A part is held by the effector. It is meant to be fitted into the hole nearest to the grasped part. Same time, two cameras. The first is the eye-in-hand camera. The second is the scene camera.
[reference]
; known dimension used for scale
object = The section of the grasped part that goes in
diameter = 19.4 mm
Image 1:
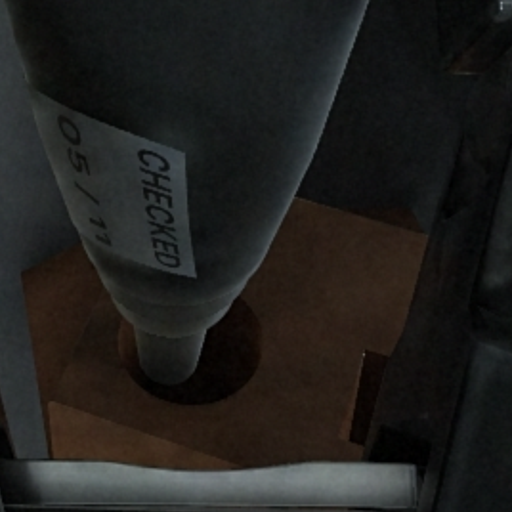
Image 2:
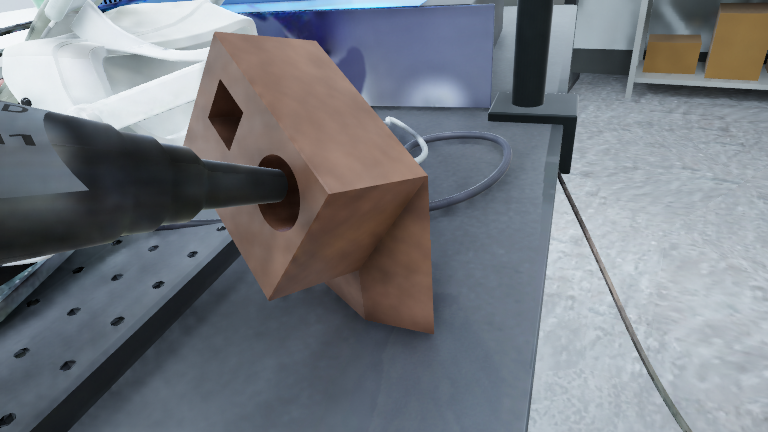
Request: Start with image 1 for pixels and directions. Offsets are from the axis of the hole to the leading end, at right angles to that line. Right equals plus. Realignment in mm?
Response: 3.7 mm

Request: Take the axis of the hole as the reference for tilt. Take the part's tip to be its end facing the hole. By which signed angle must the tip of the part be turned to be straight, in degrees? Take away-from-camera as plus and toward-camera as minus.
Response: -9°

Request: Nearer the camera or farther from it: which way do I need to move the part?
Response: Farther from it.
